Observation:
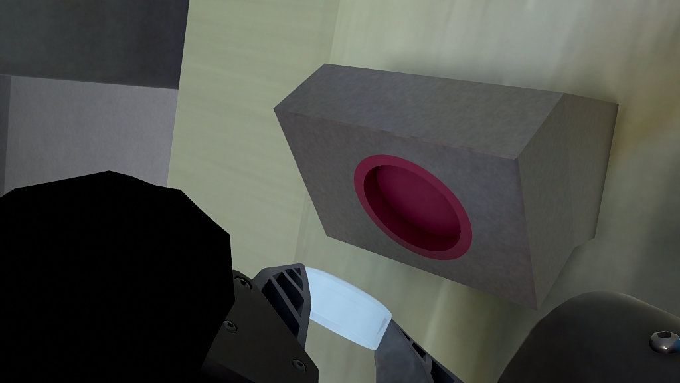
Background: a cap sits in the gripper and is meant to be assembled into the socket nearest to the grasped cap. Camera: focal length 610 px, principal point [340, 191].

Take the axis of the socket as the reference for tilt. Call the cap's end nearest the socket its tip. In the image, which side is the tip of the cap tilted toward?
Left
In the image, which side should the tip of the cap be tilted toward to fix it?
Right
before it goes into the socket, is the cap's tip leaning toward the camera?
yes
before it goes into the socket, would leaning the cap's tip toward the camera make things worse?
yes
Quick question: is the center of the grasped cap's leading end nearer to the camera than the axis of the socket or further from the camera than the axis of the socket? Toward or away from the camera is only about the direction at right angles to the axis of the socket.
Further
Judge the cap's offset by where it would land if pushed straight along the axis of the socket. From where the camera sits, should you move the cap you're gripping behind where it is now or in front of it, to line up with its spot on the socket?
In front
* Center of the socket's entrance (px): [410, 209]
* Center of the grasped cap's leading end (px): [348, 290]
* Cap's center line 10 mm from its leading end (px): [333, 318]
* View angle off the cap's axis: 82°
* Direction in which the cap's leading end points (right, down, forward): [0.47, -0.84, 0.27]
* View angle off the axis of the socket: 57°
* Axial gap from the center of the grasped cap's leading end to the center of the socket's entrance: 28 mm
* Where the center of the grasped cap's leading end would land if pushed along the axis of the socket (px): [395, 231]
